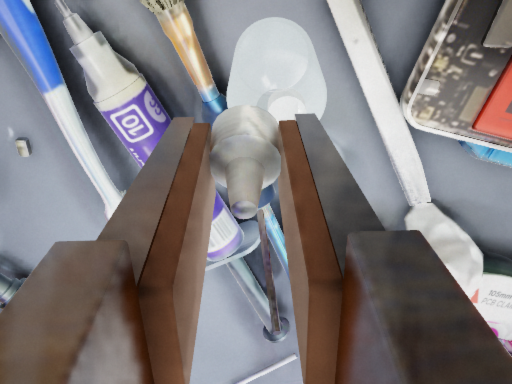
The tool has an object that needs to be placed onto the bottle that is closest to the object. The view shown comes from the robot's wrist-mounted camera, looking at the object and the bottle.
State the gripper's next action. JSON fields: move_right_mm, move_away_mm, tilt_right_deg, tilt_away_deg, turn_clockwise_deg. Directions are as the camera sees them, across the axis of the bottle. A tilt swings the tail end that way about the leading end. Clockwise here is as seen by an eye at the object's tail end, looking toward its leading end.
{"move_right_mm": 9.0, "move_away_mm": 8.1, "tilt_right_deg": 1, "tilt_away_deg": -11, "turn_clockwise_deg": 0}
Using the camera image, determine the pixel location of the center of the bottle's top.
(287, 114)
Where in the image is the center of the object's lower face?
(245, 134)
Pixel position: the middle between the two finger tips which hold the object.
(245, 158)
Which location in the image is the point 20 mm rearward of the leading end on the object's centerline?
(243, 210)
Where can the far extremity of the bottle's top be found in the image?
(287, 132)
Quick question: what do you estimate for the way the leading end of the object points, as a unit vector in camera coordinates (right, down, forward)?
[0.00, -0.69, 0.72]
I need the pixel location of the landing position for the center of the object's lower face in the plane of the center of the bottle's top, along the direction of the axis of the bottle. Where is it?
(248, 85)
